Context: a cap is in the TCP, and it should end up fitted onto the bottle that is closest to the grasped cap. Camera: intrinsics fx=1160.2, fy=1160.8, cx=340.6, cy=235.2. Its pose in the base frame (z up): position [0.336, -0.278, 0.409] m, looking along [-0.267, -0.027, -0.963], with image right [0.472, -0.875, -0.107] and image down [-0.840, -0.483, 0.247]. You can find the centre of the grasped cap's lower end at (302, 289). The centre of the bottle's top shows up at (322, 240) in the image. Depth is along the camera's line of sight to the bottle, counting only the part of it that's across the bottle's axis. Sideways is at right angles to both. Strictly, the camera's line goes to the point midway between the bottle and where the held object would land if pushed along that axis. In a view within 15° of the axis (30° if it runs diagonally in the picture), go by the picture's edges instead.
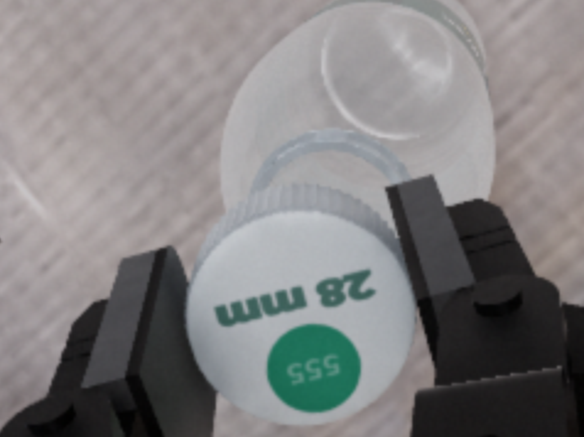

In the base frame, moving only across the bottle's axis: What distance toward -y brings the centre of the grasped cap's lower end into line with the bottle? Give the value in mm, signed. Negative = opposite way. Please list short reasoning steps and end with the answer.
Move to the right ≈ -0.4 mm, along [0.06, -1.00, 0.00]
Move further from the camera ≈ 2.1 mm, along [-1.00, -0.06, 0.00]
y: -0.4 × -1.0 + 2.1 × -0.06 = 0.3 mm
Answer: -0.3
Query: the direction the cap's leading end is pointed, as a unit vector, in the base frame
[-0.06, 0.10, -0.99]
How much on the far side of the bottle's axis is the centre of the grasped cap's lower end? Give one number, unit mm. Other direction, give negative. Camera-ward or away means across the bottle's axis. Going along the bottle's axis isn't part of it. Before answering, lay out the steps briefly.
Leading end at (302, 289), bottle at (322, 240)
Gap along the axis ≈ 34.2 mm
Pushed straight on, it lands at (330, 230)
Its miss has a component of 12.1 px nearer to the camera
Scale that way ≈ 5.68 px/mm
Offset = 12.1 / 5.68 = 2.1 mm
Answer: -2.1
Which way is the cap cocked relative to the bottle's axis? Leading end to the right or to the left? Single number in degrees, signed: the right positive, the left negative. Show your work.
Leading end at (302, 289)
10 mm back along its center line: (300, 311)
If it were straight, that would be at (291, 311)
The difference has a component of 8.0 px to the right
At about 7.55 px/mm, that's 8.0 / 7.55 = 1.1 mm
Its rear end leans asin(1.1 / 10) = 6° that way, so its leading end points to the left
Answer: -6
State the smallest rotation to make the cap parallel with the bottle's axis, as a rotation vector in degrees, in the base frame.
[-6, -3, 0]
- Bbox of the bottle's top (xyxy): [247, 165, 399, 314]
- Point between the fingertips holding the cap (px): (298, 298)
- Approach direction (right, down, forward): [0.11, -0.25, 0.96]
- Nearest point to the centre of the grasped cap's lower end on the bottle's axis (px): (293, 301)
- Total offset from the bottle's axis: 2.2 mm
